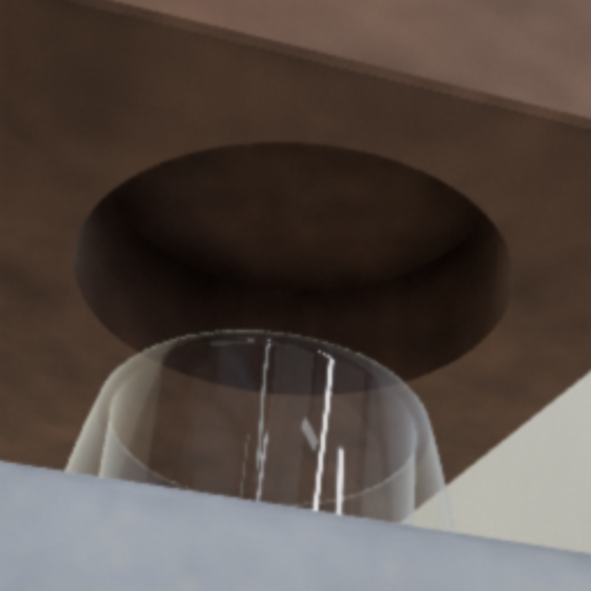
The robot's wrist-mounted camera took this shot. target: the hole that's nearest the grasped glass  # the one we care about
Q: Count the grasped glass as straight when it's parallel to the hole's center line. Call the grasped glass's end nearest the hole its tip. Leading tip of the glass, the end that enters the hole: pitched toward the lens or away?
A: Away

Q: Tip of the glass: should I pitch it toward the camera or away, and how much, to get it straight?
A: Toward, 6°

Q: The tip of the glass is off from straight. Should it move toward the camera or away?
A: toward

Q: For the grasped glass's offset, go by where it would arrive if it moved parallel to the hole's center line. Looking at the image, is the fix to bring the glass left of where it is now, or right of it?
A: The fix is to bring it right.

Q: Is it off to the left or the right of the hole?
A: left

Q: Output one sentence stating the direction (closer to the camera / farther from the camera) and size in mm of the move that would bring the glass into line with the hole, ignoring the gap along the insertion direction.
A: Move it 21 mm closer to the camera.

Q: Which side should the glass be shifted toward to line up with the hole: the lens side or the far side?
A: the lens side
